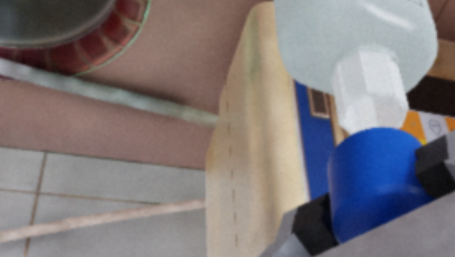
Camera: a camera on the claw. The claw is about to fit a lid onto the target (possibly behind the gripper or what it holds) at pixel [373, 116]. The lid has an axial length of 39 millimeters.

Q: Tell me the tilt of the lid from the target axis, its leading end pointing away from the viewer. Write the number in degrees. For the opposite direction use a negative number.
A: +10
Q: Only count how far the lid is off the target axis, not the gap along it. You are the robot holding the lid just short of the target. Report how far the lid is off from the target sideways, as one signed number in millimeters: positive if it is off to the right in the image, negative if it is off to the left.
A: -1.7 mm
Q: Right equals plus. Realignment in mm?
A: 1.7 mm
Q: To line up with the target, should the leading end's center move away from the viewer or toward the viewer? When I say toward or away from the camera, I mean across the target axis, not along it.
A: away
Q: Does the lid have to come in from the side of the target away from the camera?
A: No
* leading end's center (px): x=377, y=164
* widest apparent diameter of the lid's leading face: 100 px
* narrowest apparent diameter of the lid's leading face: 74 px
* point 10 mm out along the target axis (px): x=378, y=138
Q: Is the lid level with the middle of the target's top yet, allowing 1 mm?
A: no
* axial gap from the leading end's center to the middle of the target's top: 0.0302 m
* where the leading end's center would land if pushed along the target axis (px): x=363, y=90
